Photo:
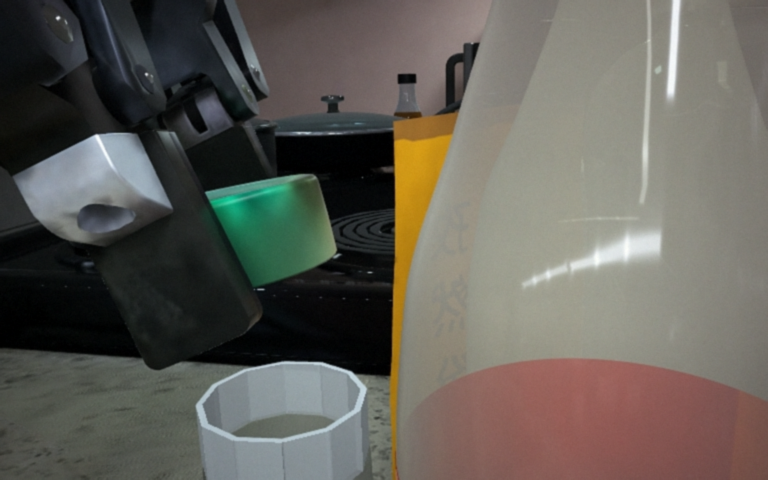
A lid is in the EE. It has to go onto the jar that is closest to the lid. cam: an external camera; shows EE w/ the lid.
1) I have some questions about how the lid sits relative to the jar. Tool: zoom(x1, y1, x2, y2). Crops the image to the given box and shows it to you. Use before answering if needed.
zoom(20, 30, 470, 480)
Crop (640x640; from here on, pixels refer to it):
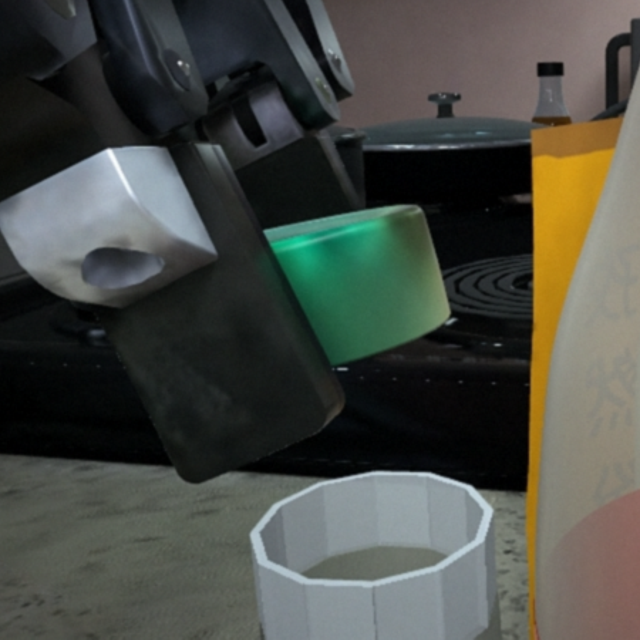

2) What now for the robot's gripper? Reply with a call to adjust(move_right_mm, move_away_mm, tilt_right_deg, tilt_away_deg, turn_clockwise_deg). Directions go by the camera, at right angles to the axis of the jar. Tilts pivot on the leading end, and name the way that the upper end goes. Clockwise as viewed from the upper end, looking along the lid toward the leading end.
adjust(6.8, -4.7, 10, -6, 0)

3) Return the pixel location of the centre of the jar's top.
[373, 521]

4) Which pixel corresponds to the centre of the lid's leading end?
[313, 347]

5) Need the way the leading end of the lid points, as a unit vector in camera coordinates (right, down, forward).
[0.22, 0.96, 0.16]

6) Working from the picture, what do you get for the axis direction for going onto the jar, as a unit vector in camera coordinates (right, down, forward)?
[0.03, 0.97, 0.24]

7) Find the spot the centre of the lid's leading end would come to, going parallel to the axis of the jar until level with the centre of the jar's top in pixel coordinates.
[328, 513]

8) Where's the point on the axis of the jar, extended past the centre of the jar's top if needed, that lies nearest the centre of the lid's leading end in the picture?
[361, 351]

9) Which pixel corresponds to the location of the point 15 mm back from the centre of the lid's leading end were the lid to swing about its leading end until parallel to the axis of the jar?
[305, 248]
